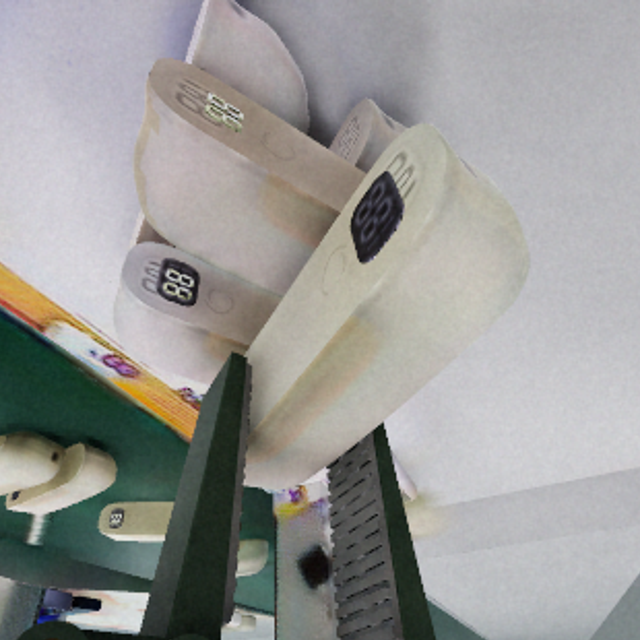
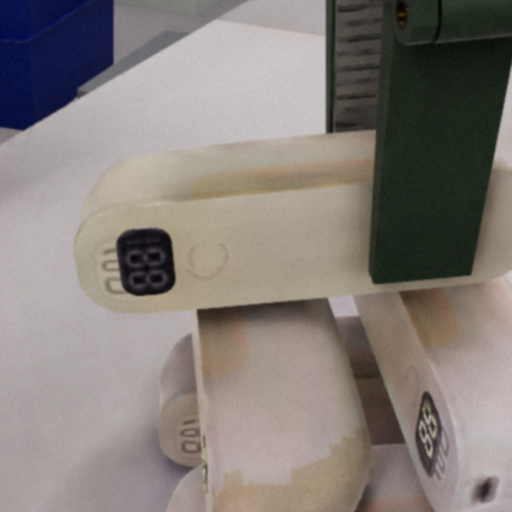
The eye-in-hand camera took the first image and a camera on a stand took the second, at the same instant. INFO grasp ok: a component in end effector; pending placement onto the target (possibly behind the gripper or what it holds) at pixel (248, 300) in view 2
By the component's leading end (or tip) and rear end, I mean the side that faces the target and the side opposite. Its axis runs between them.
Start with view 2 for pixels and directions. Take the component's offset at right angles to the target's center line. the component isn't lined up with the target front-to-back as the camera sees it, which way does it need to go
forward, toward the camera

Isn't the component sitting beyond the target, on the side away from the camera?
Yes

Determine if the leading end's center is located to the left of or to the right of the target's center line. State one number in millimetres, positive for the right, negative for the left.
12

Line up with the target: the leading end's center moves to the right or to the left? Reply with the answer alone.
left

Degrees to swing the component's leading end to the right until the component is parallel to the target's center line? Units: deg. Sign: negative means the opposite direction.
-3

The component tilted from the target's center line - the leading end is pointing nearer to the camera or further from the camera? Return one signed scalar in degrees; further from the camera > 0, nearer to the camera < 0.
1

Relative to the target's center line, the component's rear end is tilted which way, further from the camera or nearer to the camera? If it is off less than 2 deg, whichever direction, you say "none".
none

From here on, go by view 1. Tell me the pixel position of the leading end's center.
x=322, y=319

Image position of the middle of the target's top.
x=334, y=266

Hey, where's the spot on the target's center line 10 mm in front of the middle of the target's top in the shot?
x=337, y=290

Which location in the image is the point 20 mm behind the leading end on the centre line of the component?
x=329, y=370

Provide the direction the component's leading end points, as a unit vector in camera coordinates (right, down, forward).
[-0.07, -0.78, 0.62]

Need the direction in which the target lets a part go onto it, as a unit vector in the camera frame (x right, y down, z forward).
[-0.04, -0.82, 0.58]

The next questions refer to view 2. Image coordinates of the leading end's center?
x=295, y=268

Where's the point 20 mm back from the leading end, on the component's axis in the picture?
x=294, y=204

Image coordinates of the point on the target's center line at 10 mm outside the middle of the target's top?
x=249, y=270

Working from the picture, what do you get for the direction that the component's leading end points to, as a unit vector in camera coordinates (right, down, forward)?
[0.09, 0.88, 0.46]

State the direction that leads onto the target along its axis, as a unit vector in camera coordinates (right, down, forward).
[0.03, 0.89, 0.46]

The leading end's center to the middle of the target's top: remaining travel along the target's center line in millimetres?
7 mm

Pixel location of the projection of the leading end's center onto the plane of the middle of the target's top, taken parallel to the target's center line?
x=293, y=290

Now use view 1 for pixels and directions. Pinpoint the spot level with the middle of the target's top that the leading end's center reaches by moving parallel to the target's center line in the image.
x=320, y=302

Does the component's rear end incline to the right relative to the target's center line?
yes

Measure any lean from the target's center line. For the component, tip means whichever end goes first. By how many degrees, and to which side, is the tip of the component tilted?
2° to the left
